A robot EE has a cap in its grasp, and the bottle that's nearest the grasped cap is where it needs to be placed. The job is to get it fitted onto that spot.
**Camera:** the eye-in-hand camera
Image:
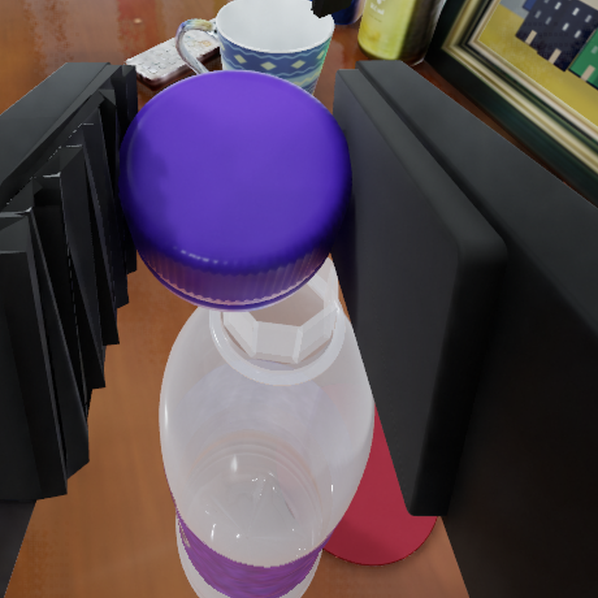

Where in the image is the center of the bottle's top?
(281, 278)

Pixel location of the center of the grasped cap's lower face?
(233, 213)

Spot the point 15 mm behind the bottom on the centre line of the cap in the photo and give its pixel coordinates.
(234, 160)

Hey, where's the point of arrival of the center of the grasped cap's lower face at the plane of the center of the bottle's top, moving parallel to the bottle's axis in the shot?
(230, 327)

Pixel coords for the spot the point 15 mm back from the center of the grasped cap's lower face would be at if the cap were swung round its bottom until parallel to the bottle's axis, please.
(234, 138)

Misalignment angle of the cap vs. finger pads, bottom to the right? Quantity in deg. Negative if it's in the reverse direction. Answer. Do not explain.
-0.7

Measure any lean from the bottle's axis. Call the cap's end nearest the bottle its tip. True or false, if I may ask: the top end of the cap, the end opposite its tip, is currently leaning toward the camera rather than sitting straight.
True

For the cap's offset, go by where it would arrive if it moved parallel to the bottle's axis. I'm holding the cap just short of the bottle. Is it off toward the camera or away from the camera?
It's off toward the camera.

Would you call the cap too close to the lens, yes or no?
Yes

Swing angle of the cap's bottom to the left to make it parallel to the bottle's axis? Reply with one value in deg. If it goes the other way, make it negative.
-1.4

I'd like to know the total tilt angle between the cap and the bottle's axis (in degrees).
14.2°
